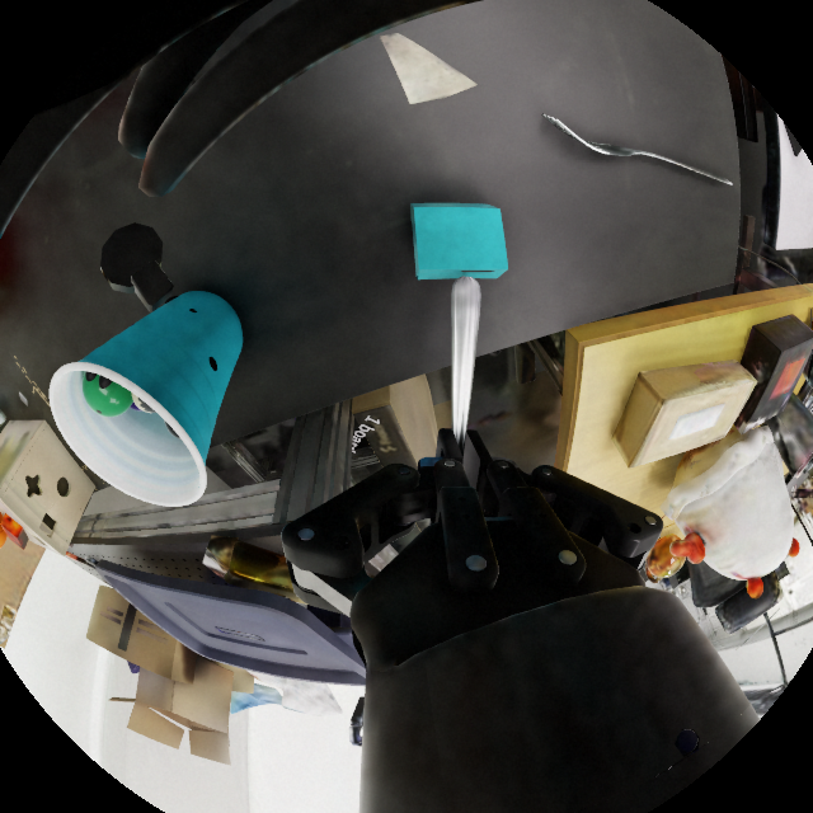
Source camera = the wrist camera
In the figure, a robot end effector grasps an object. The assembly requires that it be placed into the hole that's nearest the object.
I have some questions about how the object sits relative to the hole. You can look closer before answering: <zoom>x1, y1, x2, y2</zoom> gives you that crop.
<zoom>390, 260, 520, 390</zoom>
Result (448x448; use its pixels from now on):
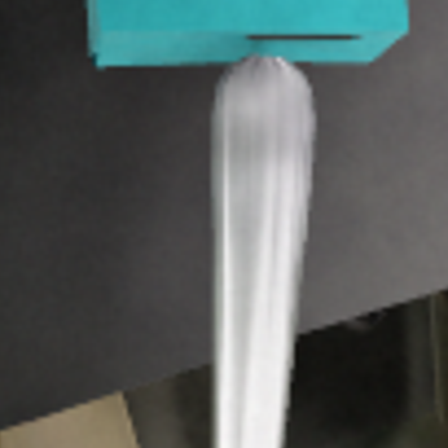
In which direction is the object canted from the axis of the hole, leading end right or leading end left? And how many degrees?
Right, 6°
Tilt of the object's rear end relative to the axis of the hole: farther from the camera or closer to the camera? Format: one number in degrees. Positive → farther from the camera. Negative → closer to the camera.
1
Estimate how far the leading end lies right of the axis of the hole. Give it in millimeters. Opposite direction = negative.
-6.0
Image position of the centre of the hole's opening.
(304,38)
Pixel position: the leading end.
(265,56)
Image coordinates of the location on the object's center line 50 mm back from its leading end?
(255,394)
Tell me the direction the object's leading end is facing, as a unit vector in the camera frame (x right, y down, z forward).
[0.03, -0.99, -0.17]
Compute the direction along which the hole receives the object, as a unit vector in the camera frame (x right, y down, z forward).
[-0.07, -0.99, -0.13]
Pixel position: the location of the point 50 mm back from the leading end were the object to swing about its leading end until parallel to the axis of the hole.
(290,395)
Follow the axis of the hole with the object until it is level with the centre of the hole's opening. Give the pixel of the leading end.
(263,40)
